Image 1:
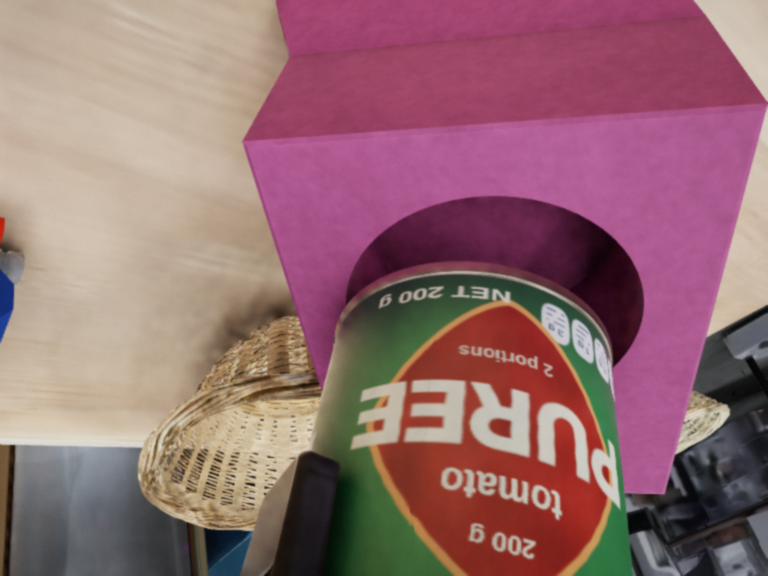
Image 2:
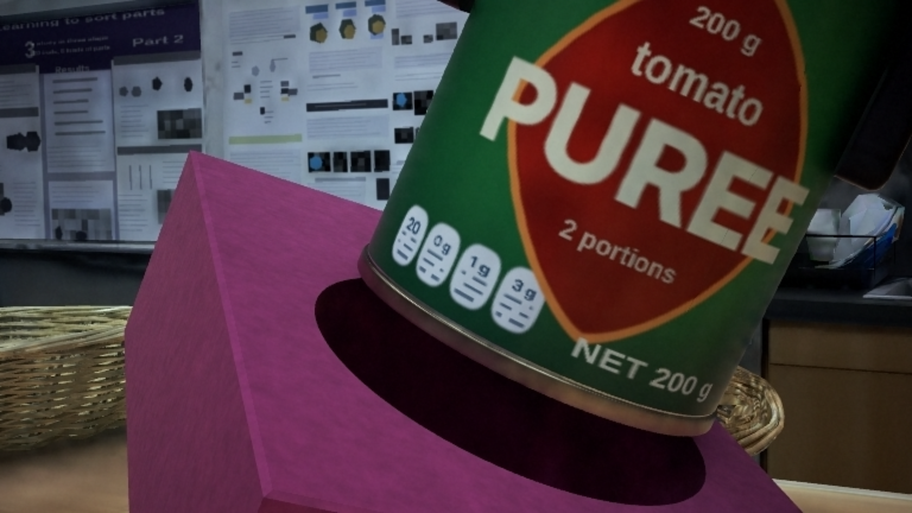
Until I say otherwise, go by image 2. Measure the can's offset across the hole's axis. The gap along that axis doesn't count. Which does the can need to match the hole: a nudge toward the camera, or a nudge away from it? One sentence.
It needs a nudge toward the camera.
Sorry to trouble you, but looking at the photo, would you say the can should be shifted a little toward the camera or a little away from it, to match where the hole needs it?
toward
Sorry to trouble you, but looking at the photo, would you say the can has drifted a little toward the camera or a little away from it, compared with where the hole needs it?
away
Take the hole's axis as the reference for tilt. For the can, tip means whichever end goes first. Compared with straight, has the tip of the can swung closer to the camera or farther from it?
closer
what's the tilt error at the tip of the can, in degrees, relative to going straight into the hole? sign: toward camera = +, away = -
+5°
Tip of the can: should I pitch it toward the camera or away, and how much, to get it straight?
Away, 5°
